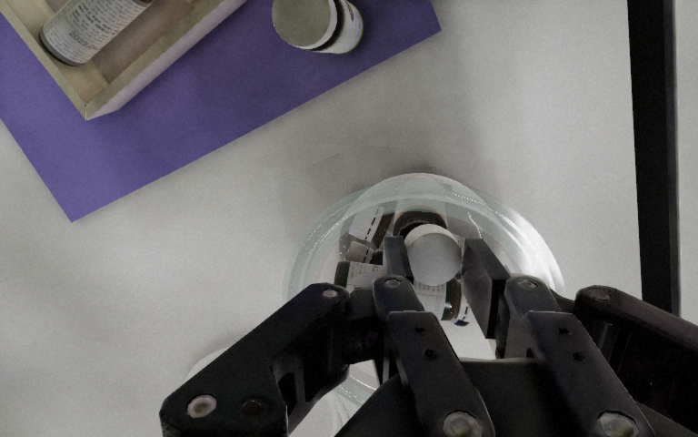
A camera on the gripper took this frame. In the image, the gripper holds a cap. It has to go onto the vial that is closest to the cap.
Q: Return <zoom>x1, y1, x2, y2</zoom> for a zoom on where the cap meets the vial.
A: <zoom>370, 180, 480, 290</zoom>
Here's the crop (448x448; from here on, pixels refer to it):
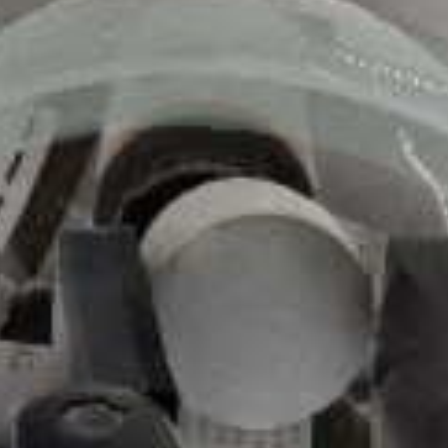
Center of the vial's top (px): (203,255)
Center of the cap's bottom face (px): (237,278)
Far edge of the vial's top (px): (203,337)
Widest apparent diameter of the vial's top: 182 px
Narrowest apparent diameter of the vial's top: 163 px
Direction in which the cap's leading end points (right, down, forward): [0.02, -0.24, 0.97]
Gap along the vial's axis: 4 mm
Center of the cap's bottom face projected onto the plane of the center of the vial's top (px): (237,260)
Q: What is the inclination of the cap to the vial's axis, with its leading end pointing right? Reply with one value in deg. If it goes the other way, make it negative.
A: -8
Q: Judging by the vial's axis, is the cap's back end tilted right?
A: Yes
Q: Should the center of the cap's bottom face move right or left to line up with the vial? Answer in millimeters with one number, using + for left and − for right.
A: +3
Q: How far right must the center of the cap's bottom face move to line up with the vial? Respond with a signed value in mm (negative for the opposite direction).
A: -3
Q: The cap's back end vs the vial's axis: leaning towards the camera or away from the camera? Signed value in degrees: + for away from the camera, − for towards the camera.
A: -6
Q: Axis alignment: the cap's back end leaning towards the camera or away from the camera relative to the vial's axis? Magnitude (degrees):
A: 6 degrees towards
